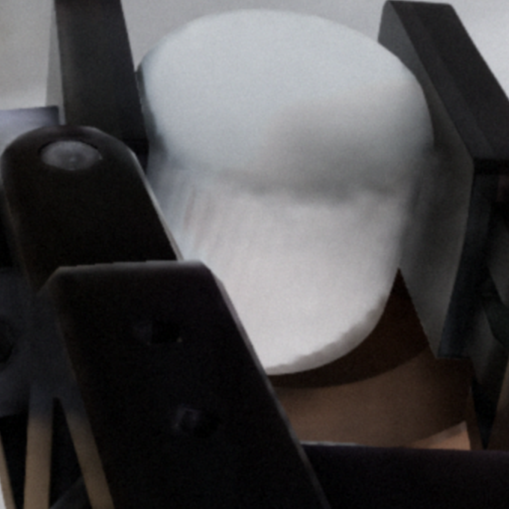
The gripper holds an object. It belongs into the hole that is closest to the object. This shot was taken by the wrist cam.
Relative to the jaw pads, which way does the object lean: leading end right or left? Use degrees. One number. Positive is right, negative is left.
0
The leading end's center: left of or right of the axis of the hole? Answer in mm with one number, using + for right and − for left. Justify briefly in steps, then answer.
Leading end at (243, 260), hole at (307, 279)
Gap along the axis ≈ 4.5 mm
Pushed straight in, it lands at (248, 292)
Its miss has a component of 60.5 px left
Scale that way ≈ 9.32 px/mm
Offset = 60.5 / 9.32 = 6.5 mm
Answer: -6.5
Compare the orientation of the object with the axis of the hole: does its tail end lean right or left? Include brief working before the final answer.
Leading end at (243, 260)
20 mm back along its center line: (270, 118)
If it were straight, that would be at (218, 106)
The difference has a component of 49.3 px right
At about 10.1 px/mm, that's 49.3 / 10.1 = 4.9 mm
Its tail end leans asin(4.9 / 20) = 14° that way, so its leading end points left
Answer: Right
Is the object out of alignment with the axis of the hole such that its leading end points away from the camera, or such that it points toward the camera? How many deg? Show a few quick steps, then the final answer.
If it were straight, the object would be seen about 51° from end-on
It's seen about 45° from end-on
Its tail end leans 51 - 45 = 6° toward the camera, so its leading end points away from the camera
Answer: Away, 6 degrees
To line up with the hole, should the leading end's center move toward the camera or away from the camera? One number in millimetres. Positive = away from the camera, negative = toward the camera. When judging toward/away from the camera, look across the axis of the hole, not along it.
1.0
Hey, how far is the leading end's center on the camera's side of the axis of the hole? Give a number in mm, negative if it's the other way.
1.0
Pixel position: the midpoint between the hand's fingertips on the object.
(238, 76)
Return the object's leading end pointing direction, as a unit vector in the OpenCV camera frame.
[-0.03, 0.80, 0.60]
